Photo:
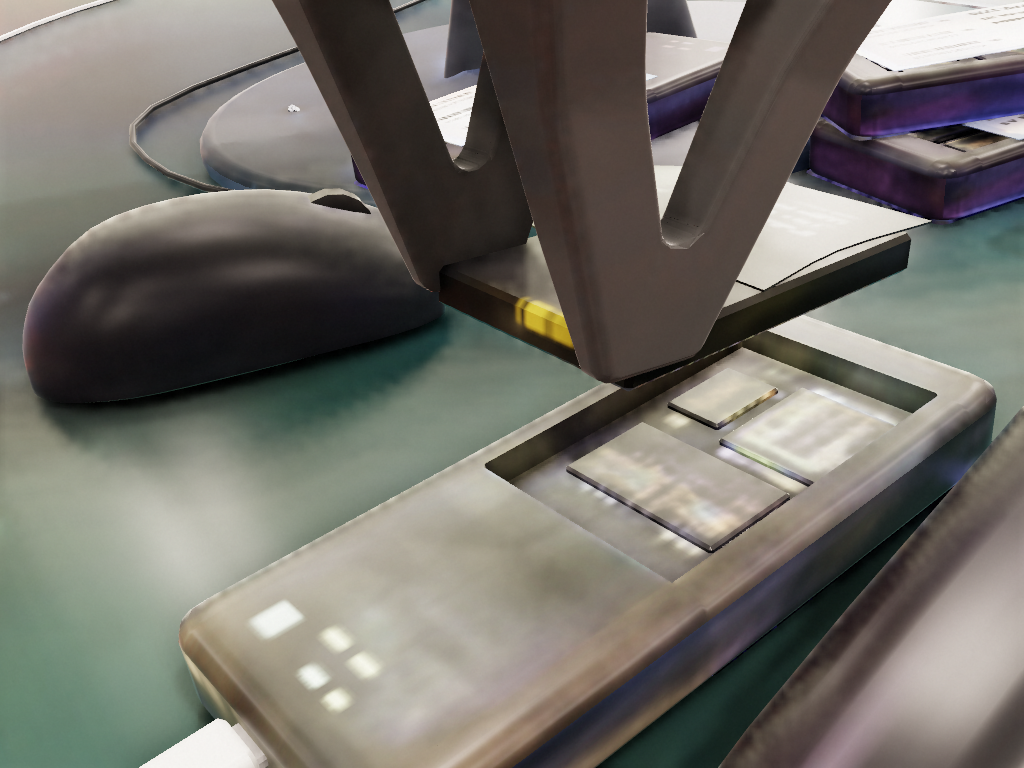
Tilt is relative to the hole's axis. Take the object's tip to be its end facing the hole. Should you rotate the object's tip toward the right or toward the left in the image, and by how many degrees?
Toward the right, 5°
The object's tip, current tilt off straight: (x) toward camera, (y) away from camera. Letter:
x
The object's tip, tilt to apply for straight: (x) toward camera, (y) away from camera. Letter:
y
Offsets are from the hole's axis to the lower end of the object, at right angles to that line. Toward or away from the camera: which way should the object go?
Away from the camera
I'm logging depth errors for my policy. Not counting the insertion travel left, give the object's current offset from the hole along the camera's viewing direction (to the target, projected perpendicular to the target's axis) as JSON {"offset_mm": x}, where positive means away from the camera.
{"offset_mm": -3}
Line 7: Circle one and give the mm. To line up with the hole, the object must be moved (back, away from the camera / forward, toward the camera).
Back, away from the camera, 3 mm
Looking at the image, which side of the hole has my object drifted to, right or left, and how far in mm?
Left, 4 mm
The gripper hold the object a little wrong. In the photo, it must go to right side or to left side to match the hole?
Right side
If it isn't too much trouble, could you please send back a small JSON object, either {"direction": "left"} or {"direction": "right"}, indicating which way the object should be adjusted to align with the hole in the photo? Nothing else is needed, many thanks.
{"direction": "right"}
